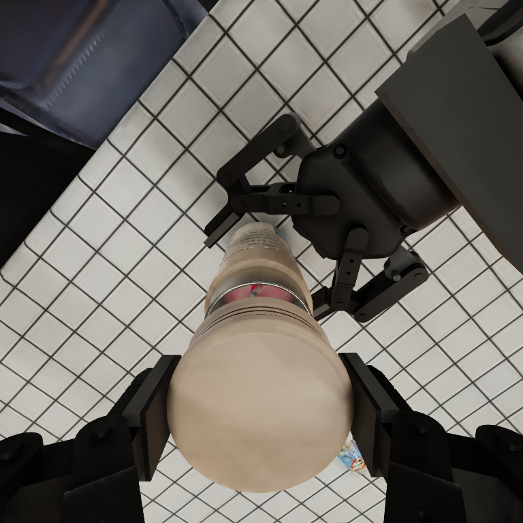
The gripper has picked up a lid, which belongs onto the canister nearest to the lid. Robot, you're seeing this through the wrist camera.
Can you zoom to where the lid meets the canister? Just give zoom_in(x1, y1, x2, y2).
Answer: zoom_in(100, 150, 370, 420)
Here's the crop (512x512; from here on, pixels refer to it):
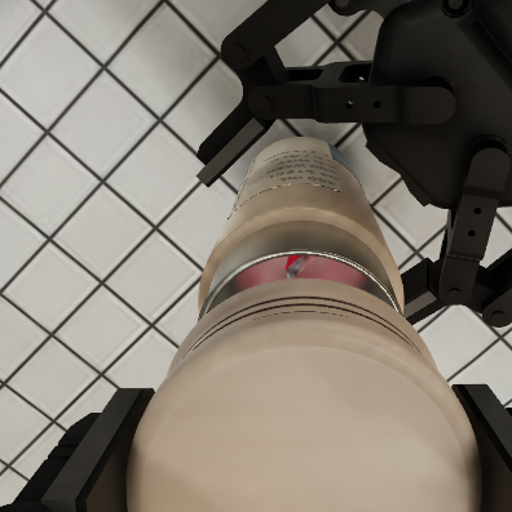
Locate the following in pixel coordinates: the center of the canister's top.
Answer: (301, 349)
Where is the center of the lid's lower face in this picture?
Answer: (303, 412)
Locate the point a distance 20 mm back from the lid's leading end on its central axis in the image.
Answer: (304, 465)
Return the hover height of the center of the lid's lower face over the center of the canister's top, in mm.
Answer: 21.2
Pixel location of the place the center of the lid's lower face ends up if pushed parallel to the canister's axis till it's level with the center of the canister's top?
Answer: (303, 362)
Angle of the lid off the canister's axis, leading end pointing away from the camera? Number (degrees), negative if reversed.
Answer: 7.6
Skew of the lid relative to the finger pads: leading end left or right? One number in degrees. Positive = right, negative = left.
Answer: 0.1
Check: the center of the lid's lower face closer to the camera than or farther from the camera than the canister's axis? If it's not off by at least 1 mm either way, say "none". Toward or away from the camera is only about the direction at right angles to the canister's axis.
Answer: Farther
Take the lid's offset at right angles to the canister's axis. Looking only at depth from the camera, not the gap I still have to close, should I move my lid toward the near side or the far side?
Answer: Toward the near side.
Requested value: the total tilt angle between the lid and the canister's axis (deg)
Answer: 7.6
